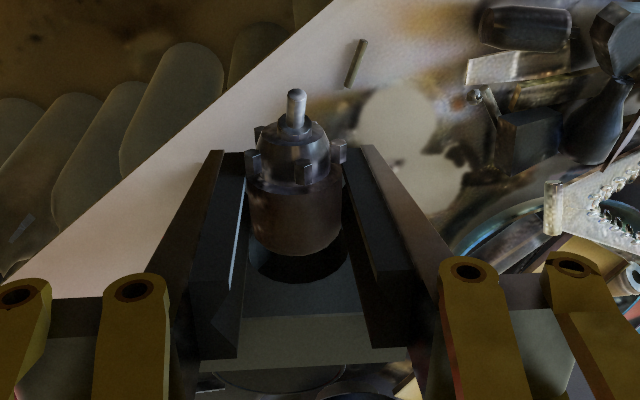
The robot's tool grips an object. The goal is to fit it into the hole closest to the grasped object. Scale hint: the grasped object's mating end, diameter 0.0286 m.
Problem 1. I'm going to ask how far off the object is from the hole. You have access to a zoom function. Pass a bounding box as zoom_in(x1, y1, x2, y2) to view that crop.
zoom_in(140, 40, 500, 400)
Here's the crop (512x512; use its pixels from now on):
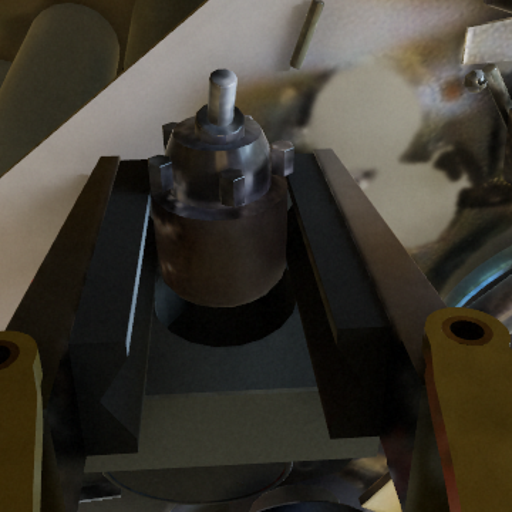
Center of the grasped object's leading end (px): (223, 270)
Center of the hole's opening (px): (225, 292)
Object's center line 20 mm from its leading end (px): (219, 196)
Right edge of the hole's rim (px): (297, 288)
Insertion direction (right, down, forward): [0.01, 0.79, 0.62]
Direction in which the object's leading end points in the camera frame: [0.01, 0.83, 0.55]
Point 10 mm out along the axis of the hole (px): (223, 260)
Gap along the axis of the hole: 7 mm
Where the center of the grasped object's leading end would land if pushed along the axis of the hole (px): (224, 292)
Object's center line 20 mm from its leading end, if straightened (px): (219, 200)
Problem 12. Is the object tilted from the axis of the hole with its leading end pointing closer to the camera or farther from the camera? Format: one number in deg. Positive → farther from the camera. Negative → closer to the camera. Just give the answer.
-4
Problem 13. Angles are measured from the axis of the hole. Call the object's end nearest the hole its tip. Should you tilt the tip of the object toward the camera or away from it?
away
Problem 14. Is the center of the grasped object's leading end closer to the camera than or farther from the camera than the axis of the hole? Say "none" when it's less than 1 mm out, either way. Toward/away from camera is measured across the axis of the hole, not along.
none
